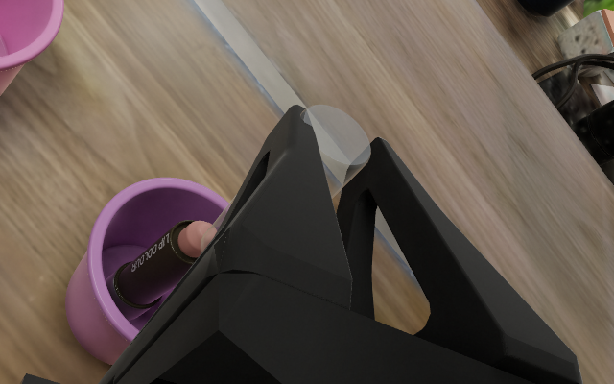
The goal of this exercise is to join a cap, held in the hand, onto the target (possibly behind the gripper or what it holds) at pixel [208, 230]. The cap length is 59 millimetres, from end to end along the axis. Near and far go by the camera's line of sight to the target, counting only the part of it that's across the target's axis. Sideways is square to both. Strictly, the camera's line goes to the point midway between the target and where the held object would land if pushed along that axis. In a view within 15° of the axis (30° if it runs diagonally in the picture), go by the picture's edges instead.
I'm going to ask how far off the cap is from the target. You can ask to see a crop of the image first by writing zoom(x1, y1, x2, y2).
zoom(180, 200, 300, 320)
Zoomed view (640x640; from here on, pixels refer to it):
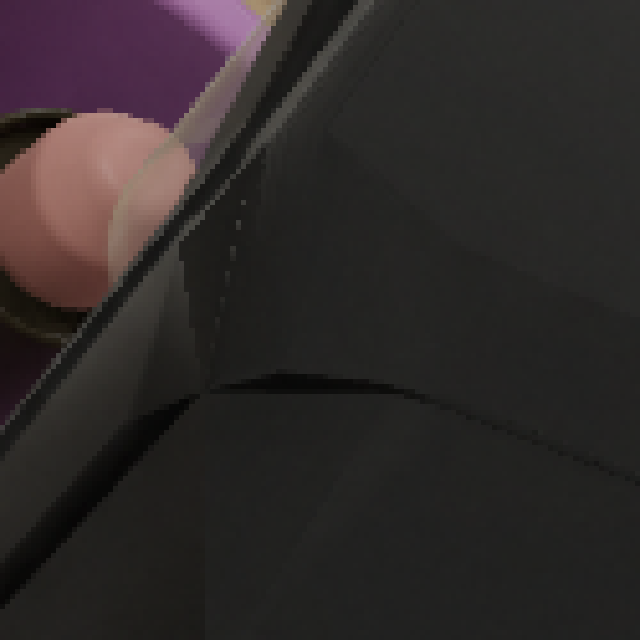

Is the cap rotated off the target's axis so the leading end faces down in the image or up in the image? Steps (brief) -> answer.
Leading end at [274, 287]
10 mm back along its center line: [355, 199]
If it were straight, that would be at [367, 226]
The difference has a component of 28.4 px up in the image
At about 18.55 px/mm, that's 28.4 / 18.55 = 1.5 mm
Its tail end leans asin(1.5 / 10) = 9° that way, so its leading end points down in the image
So: down

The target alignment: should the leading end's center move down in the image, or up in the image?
up
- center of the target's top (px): [150, 166]
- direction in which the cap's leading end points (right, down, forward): [-0.51, 0.54, 0.67]
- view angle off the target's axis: 36°
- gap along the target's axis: 1.7 mm
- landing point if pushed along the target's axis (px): [259, 297]
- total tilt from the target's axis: 9°
